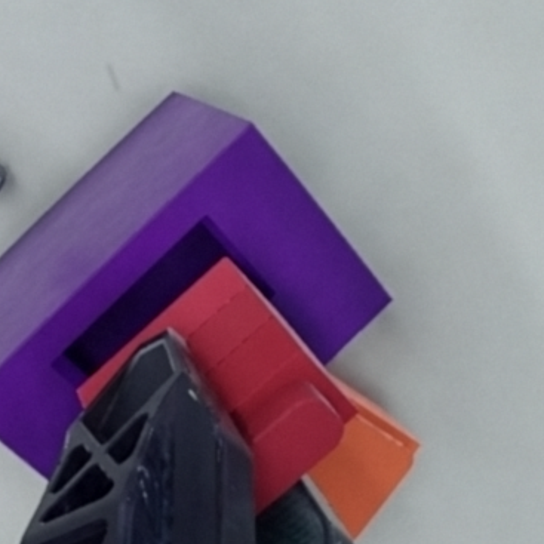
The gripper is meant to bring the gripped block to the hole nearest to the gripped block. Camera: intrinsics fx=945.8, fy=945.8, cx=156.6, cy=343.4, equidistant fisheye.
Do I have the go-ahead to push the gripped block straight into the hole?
Not yet. Swing the gripped block's back end 8° toward the top of the picture, pivoting on its leading end. Then slide it straight in.

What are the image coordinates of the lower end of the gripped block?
x=179, y=352

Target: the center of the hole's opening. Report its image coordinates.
x=165, y=328

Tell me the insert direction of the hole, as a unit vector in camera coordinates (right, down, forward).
[-0.28, -0.36, 0.89]

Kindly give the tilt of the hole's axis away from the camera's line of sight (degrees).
27°

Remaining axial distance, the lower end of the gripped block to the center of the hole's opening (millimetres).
9.3 mm

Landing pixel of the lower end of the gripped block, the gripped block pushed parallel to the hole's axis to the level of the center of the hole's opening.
x=162, y=331

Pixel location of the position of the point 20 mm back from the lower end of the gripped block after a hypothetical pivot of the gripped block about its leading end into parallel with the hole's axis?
x=223, y=405
